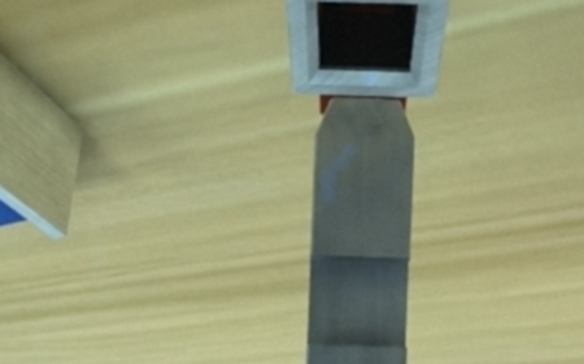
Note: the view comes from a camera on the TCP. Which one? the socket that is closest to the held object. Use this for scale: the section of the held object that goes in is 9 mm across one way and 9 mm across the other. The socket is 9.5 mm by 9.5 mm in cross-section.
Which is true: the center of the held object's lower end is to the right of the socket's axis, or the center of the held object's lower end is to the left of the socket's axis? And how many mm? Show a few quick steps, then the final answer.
Leading end at x=364, y=110, socket at x=365, y=46
Gap along the axis ≈ 7.3 mm
Pushed straight in, it lands at x=367, y=46
Its miss has a component of 2.2 px to the right
Scale that way ≈ 10.32 px/mm
Offset = 2.2 / 10.32 = 0.2 mm
Answer: right, 0.2 mm
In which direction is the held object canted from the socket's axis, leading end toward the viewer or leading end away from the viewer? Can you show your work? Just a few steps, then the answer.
If it were straight, the held object would be seen about 53° from end-on
It's seen about 69° from end-on
Its back end leans 69 - 53 = 16° away from the viewer, so its leading end points toward the viewer
Answer: toward
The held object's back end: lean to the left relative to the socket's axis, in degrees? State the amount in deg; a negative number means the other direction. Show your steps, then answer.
Leading end at x=364, y=110
20 mm back along its center line: x=356, y=319
If it were straight, that would be at x=355, y=301
The difference has a component of 2.8 px to the right
At about 10.99 px/mm, that's 2.8 / 10.99 = 0.3 mm
Its back end leans asin(0.3 / 20) = 1° that way, so its leading end points to the left
Answer: -1
